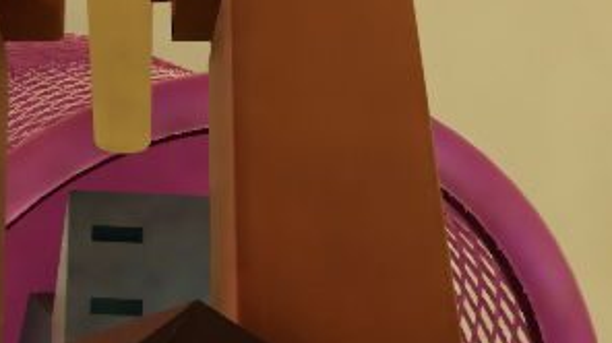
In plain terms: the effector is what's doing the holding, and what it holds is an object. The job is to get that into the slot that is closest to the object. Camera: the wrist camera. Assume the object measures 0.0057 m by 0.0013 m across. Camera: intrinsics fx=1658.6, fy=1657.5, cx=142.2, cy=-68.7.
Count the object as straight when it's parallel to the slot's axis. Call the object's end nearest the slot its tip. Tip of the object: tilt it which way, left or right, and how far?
5° to the left
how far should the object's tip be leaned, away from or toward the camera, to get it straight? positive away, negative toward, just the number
-4°
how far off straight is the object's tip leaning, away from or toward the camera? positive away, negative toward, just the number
+4°
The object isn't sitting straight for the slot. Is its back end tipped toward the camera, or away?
Toward
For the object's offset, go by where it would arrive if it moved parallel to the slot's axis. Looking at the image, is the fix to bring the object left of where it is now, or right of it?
The fix is to bring it right.
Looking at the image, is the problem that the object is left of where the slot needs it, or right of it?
It's left of it.
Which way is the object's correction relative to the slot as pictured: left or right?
Right
